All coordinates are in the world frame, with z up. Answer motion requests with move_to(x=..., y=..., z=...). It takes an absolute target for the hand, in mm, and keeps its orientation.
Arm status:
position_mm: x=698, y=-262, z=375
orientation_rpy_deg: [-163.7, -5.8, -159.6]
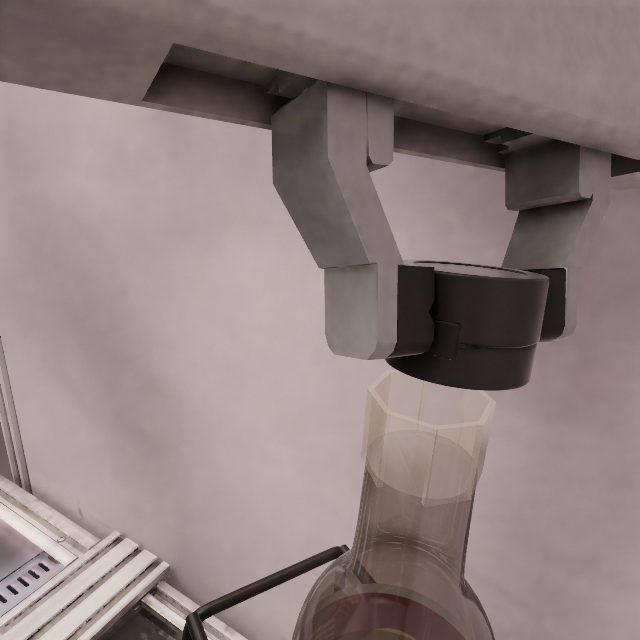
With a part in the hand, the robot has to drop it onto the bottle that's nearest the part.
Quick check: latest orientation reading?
[-163.7, -5.8, -159.6]
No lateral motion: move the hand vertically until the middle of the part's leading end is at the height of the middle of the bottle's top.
move_to(x=698, y=-262, z=369)
